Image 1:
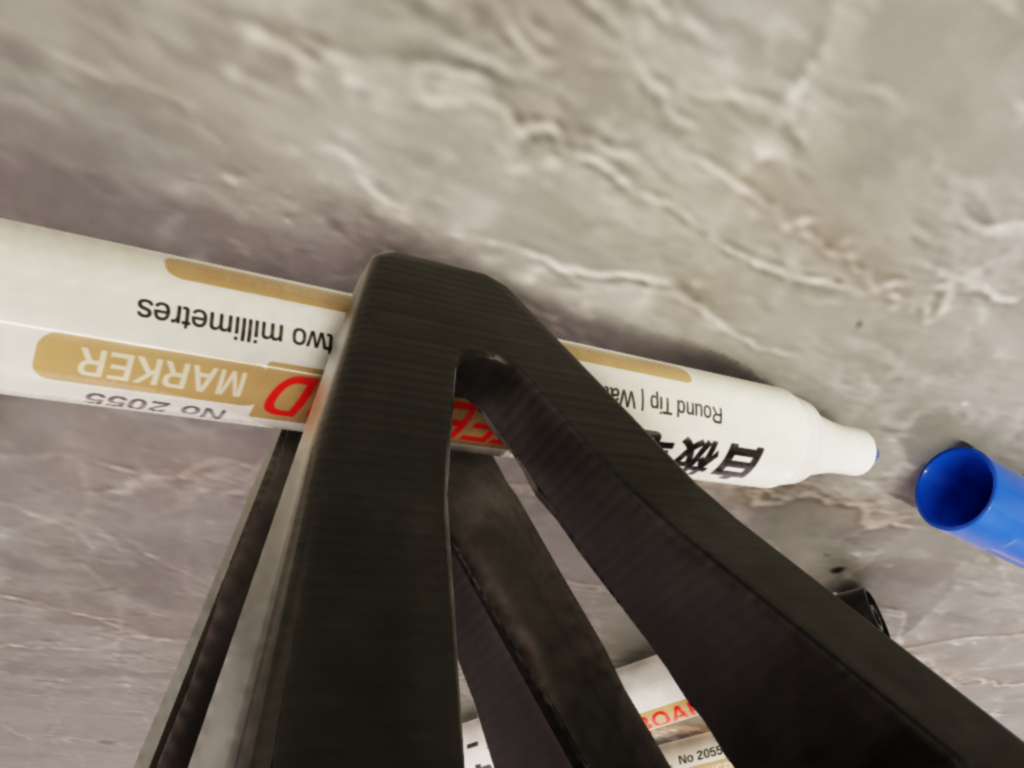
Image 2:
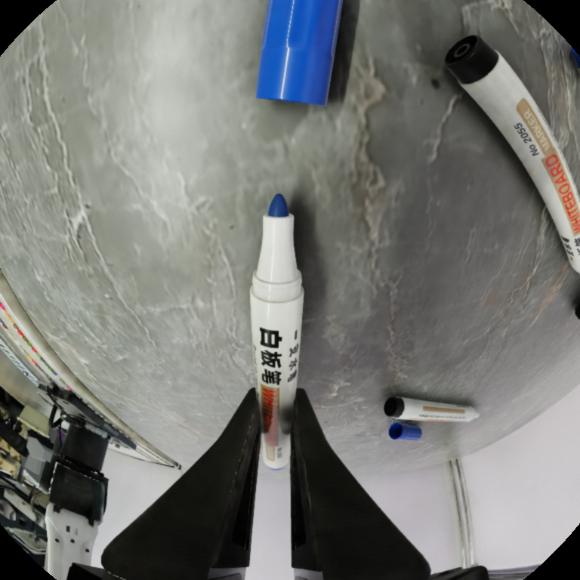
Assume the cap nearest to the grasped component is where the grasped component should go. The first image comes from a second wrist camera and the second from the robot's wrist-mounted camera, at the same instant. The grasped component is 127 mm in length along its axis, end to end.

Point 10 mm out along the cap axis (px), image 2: (285, 146)
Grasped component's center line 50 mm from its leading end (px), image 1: (616, 411)
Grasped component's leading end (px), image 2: (279, 193)
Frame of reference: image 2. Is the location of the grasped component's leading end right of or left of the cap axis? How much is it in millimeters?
Left, 0.1 mm
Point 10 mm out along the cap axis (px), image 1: (914, 467)
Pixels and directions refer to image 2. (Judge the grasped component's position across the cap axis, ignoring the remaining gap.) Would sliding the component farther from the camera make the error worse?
No
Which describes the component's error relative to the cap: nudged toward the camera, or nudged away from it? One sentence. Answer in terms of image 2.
It's nudged toward the camera.
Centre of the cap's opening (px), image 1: (953, 487)
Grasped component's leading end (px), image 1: (877, 455)
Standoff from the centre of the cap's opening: 20.3 mm
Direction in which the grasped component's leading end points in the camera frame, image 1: [0.83, 0.15, 0.53]
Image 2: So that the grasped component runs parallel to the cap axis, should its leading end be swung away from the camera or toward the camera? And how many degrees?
Toward, 13°
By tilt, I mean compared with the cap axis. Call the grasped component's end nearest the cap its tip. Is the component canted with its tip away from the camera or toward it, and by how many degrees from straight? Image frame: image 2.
Tip away from the camera, 13°
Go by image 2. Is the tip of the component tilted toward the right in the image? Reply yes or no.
no
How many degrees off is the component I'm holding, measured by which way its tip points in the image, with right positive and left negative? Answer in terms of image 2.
-4°
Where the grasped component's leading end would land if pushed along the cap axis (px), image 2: (290, 101)
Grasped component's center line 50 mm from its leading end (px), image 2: (276, 363)
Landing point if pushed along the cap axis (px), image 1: (959, 497)
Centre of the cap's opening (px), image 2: (290, 101)
